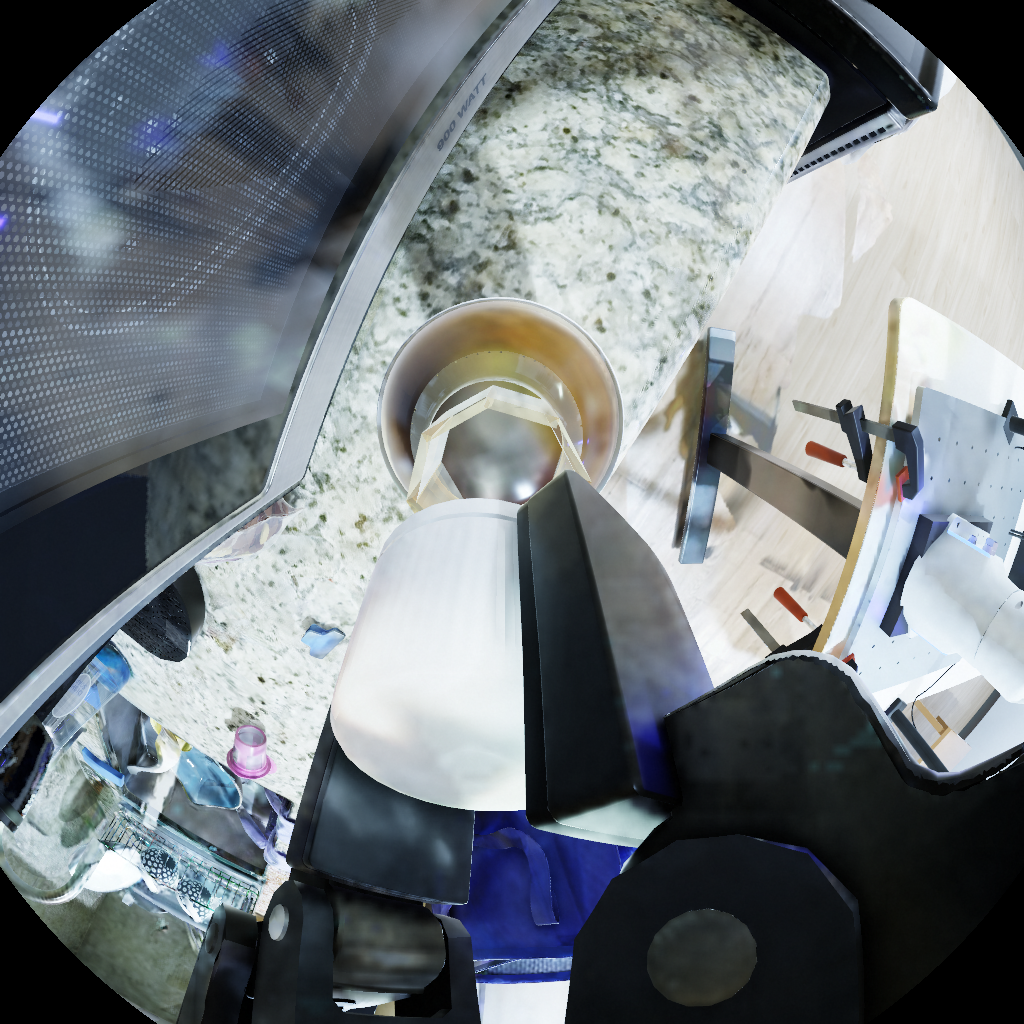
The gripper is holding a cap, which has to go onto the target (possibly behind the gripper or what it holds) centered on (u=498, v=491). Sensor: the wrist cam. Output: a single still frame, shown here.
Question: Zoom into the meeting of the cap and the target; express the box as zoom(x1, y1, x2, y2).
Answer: zoom(220, 220, 810, 810)
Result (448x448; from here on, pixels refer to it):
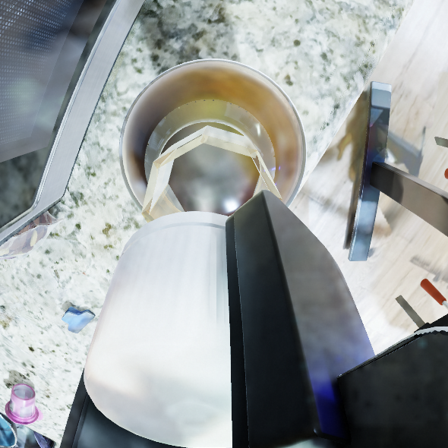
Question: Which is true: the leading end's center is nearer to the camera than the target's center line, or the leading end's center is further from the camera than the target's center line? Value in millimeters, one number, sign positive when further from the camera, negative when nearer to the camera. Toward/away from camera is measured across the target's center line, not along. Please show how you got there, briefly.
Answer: Leading end at (200, 285), target at (211, 206)
Gap along the axis ≈ 4.4 mm
Pushed straight on, it lands at (201, 273)
Its miss has a component of 67.9 px further from the camera
Scale that way ≈ 4.96 px/mm
Offset = 67.9 / 4.96 = 13.7 mm
Final answer: 13.7
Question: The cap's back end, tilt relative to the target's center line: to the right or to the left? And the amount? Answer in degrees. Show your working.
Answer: Leading end at (200, 285)
20 mm back along its center line: (190, 379)
If it were straight, that would be at (192, 365)
The difference has a component of 0.8 px to the left
At about 7.53 px/mm, that's 0.8 / 7.53 = 0.1 mm
Its back end leans asin(0.1 / 20) = 0° that way
Final answer: 0°
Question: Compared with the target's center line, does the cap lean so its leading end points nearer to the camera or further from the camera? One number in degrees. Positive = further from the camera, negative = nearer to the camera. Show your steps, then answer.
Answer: Leading end at (200, 285)
20 mm back along its center line: (190, 379)
If it were straight, that would be at (192, 365)
The difference has a component of 15.3 px further from the camera
At about 4.91 px/mm, that's 15.3 / 4.91 = 3.1 mm
Its back end leans asin(3.1 / 20) = 9° that way, so its leading end points nearer to the camera
Final answer: -9
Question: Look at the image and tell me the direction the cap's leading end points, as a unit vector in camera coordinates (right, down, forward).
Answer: [0.02, -0.49, 0.87]
